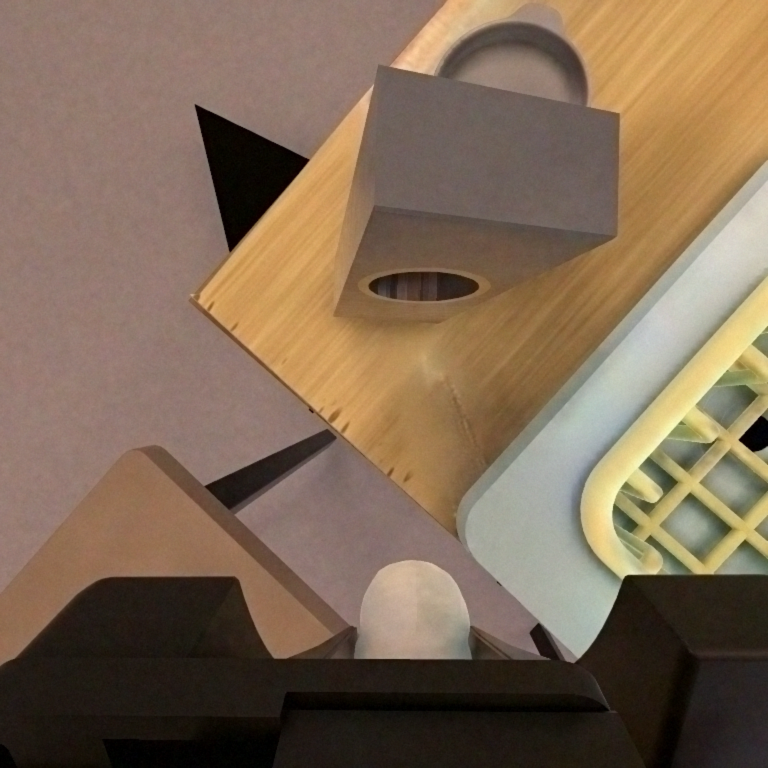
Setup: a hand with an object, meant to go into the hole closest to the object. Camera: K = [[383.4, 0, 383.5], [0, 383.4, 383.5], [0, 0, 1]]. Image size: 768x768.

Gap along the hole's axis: 97.5 mm
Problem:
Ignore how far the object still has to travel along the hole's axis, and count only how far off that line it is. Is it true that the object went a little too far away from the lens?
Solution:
No
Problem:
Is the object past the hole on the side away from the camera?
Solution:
No
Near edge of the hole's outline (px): [423, 271]
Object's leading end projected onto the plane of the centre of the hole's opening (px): [424, 285]
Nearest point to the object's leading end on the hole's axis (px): [415, 560]
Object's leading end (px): [416, 565]
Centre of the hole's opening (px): [422, 288]
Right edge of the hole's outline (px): [478, 288]
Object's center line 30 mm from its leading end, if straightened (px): [413, 652]
